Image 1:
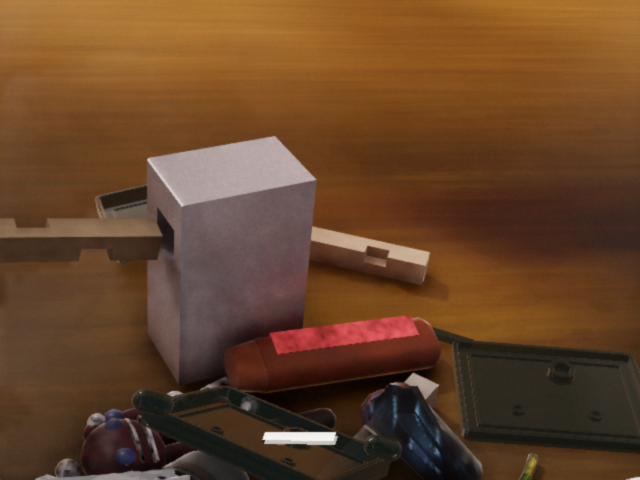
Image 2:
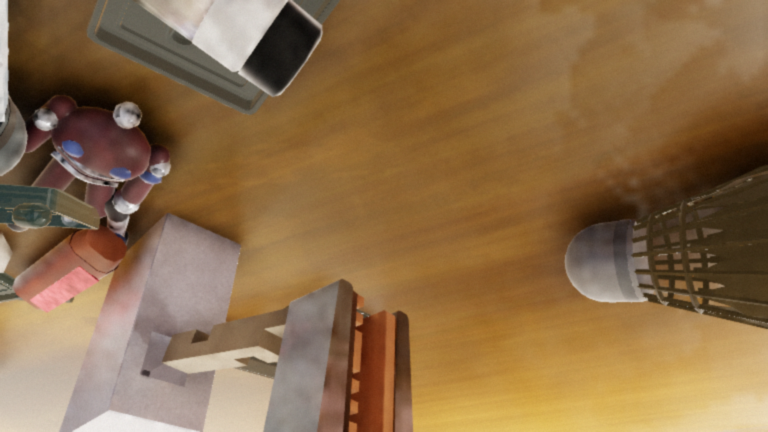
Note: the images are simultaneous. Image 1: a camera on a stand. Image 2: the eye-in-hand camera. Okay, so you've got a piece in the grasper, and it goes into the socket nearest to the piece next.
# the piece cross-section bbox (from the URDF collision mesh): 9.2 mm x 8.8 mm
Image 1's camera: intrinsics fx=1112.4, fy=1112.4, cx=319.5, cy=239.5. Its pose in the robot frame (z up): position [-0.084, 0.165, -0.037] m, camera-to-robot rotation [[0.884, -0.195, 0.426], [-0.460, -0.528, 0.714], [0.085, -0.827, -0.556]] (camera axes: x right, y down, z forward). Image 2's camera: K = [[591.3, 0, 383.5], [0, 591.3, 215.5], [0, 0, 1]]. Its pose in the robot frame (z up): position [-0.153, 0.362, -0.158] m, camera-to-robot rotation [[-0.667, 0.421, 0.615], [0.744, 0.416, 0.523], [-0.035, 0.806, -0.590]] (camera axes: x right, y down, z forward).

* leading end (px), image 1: x=155, y=239
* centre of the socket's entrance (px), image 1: x=165, y=237
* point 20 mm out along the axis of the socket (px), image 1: x=101, y=250
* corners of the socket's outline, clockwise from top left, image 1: x=157, y=206, x=174, y=230, x=173, y=268, x=157, y=243
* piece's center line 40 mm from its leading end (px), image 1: x=21, y=240
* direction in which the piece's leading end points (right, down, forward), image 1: [0.89, -0.01, 0.46]
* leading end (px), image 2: x=180, y=354
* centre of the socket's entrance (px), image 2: x=168, y=359
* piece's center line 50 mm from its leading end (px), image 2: x=277, y=336
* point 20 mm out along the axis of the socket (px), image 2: x=199, y=339
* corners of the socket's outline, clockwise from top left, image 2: x=152, y=331, x=194, y=344, x=184, y=387, x=139, y=374
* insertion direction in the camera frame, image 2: [-0.67, 0.42, 0.61]
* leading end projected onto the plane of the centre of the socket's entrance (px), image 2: x=177, y=356
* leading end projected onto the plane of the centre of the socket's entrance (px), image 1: x=162, y=237

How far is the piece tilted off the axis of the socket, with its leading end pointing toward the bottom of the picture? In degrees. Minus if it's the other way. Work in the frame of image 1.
11

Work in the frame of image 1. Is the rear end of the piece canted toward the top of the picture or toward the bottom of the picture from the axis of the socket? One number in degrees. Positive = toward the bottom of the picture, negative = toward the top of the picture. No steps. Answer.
-11

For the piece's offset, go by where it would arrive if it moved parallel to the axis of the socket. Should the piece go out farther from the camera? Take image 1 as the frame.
No

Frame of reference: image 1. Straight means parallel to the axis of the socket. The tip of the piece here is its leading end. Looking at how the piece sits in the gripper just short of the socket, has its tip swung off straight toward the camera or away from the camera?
Its tip has swung 2° away from the camera.

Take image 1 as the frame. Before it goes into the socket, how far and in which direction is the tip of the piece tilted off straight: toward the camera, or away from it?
2° away from the camera

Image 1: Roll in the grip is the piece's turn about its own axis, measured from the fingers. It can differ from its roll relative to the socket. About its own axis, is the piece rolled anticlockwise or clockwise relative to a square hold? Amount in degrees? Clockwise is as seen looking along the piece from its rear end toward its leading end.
clockwise, 3°

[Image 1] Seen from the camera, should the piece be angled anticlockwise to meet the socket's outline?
Yes

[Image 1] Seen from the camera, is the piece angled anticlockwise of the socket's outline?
No
